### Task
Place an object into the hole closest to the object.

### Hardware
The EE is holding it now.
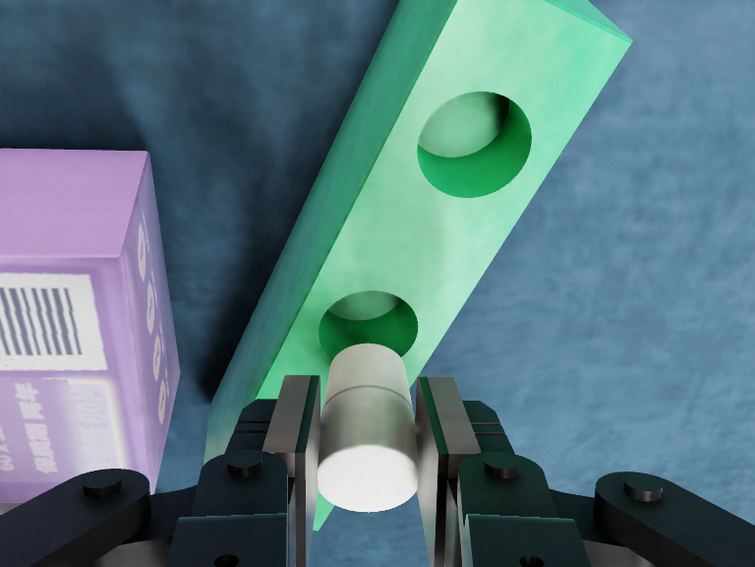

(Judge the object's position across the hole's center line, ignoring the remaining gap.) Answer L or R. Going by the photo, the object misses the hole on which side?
L
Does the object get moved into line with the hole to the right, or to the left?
right
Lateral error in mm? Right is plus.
-1.4 mm
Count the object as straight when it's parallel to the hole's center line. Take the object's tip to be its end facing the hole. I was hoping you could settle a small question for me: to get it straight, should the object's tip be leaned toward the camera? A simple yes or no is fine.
No
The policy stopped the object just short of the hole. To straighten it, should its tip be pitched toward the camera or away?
Its tip should be pitched away from the camera.
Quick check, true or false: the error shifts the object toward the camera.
False
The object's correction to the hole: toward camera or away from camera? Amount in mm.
Toward camera, 8.0 mm.
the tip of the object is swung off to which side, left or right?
right
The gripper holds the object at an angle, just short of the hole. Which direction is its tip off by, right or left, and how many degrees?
Right, 5 degrees
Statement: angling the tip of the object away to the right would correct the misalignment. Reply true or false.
false
